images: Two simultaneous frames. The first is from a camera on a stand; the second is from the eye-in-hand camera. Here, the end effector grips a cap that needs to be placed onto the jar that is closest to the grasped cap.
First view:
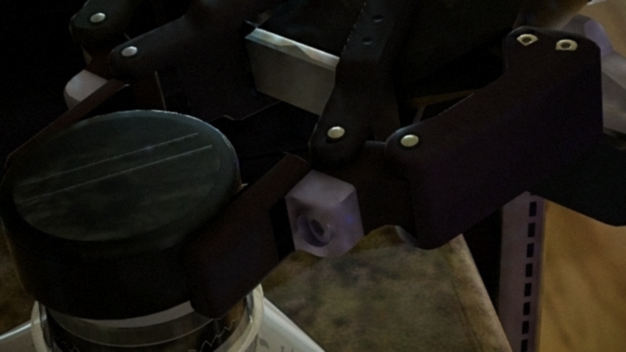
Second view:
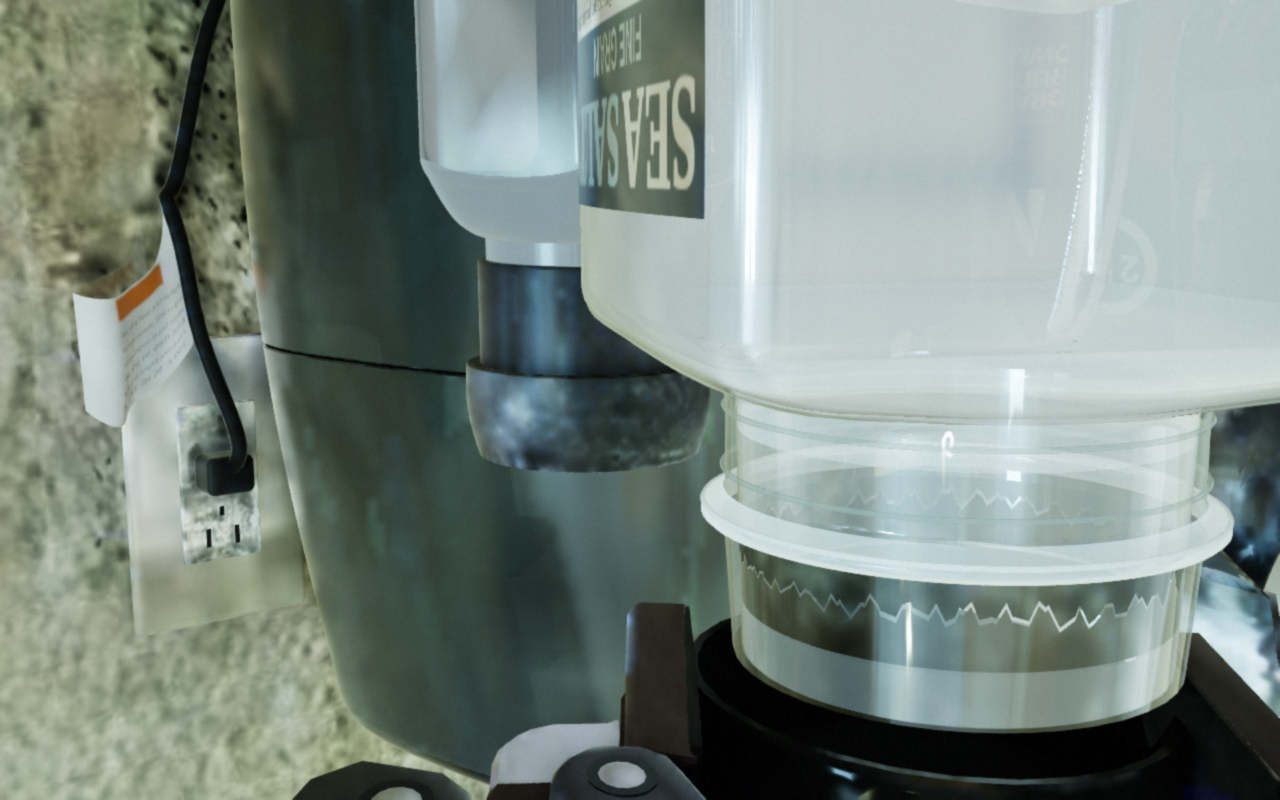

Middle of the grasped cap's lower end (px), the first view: [132, 242]
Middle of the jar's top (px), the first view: [139, 258]
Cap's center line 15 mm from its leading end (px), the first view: [120, 191]
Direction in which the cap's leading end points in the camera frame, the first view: [0.10, 0.80, 0.59]
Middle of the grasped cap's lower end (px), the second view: [928, 677]
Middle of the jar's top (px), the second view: [951, 647]
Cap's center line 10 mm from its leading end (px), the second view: [920, 761]
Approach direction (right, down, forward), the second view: [0.00, -0.99, -0.16]
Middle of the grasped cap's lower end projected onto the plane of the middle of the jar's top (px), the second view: [929, 648]
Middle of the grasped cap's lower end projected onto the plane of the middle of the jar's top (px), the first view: [133, 253]

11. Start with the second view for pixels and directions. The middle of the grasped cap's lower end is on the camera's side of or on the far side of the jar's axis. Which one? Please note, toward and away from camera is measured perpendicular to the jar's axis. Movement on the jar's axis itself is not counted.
Camera's side

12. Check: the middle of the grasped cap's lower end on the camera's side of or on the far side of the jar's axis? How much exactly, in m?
Camera's side, 0.001 m

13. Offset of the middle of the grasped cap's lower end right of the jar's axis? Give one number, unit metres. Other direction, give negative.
-0.002

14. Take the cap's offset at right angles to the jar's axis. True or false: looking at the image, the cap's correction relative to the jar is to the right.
True
